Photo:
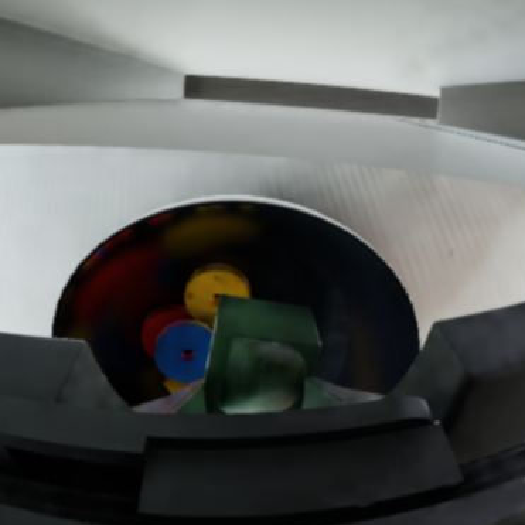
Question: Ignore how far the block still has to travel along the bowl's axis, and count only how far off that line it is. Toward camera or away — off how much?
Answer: 26.7 mm toward the camera.

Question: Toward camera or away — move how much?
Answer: 26.7 mm away from the camera.

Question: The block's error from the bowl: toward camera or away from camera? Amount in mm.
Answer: Toward camera, 26.7 mm.

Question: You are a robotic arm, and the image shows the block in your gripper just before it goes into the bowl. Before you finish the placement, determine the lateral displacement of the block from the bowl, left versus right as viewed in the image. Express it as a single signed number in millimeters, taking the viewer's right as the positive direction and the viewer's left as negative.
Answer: +9.8 mm

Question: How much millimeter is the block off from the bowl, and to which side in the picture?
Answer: 9.8 mm to the right

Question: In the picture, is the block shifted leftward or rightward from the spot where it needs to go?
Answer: It's shifted rightward.

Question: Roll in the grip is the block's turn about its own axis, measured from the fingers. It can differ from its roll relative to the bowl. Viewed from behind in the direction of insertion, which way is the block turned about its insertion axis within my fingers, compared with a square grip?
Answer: Clockwise

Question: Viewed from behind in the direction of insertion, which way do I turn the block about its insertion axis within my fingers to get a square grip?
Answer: Anticlockwise
